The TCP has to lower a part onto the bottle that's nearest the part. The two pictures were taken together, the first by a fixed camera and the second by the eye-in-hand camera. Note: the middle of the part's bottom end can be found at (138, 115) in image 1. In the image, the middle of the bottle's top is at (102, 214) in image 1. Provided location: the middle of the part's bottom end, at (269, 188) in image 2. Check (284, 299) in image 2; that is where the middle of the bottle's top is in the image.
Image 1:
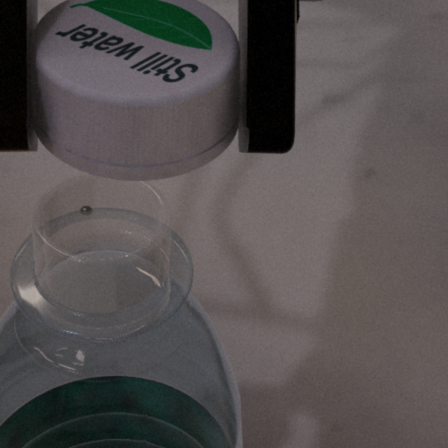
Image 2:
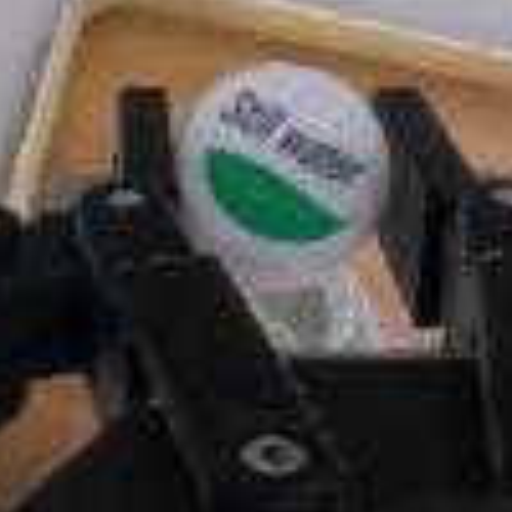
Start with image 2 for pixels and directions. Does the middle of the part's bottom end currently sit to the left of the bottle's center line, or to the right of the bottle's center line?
left

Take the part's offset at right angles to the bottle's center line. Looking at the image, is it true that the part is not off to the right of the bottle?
Yes

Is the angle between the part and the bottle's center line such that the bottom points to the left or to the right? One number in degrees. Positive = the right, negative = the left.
-1

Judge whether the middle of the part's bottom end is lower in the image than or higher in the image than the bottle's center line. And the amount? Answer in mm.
11.0 mm higher

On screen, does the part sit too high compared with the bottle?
Yes

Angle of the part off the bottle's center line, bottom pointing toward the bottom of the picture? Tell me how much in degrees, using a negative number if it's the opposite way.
-2

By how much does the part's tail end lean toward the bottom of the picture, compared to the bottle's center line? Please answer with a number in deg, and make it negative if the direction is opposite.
2
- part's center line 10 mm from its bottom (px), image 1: (137, 66)
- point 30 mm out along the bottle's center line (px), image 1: (100, 91)
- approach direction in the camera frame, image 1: [-0.19, 0.72, 0.66]
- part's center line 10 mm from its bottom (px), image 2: (278, 172)
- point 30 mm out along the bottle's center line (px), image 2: (309, 263)
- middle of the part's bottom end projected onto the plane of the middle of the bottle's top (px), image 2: (247, 239)
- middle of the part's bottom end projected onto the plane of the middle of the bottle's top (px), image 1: (136, 256)

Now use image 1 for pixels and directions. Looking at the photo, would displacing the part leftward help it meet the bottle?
Yes

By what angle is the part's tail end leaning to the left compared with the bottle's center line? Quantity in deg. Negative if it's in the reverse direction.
1

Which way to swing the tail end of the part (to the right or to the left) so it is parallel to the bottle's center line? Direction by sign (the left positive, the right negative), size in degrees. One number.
-1
